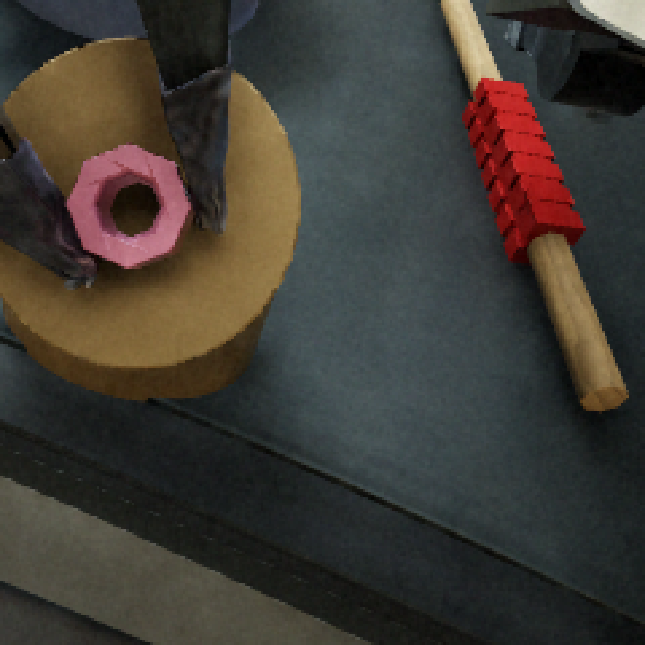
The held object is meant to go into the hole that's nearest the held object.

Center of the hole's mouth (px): (135, 204)
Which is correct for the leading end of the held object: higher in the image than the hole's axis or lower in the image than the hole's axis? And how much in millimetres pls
1.5 mm lower
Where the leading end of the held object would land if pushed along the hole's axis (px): (140, 212)
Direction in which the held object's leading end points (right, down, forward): [0.01, -0.05, 1.00]
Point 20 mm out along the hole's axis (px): (117, 194)
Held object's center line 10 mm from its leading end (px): (131, 207)
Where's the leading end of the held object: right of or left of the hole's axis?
Right
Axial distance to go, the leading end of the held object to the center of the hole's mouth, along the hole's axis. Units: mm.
Unclear from nearly end-on: roughly 0 to 14 mm. A look from the side would settle it.
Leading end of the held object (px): (139, 211)
